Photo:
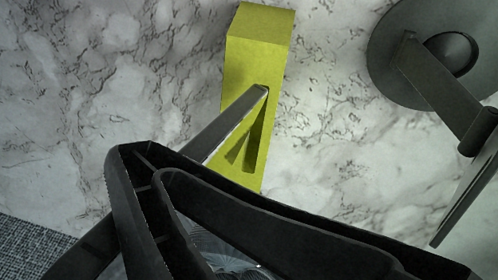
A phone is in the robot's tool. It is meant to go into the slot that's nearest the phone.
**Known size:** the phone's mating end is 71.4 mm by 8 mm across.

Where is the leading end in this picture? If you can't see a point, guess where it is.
(238, 138)

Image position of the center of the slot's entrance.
(253, 133)

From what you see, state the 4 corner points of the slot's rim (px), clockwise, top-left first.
(253, 83), (269, 86), (254, 174), (240, 171)

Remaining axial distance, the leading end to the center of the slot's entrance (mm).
24 mm

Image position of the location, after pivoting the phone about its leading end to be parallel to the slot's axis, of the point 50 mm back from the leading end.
(215, 217)

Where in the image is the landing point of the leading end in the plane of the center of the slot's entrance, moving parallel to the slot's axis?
(246, 109)

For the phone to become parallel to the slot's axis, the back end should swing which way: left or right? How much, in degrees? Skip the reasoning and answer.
Right, 11 deg

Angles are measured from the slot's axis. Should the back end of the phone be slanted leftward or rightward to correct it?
It should be slanted rightward.

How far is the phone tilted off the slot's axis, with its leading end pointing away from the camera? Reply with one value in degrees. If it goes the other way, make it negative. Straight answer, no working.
+19

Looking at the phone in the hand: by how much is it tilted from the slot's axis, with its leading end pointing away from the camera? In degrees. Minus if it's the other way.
+19

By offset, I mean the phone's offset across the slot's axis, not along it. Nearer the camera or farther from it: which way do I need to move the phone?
Farther from it.

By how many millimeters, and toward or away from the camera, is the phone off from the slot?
16 mm toward the camera.

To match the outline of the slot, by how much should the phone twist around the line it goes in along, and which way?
Anticlockwise, 14°.

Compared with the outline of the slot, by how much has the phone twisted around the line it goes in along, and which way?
Clockwise, 14°.
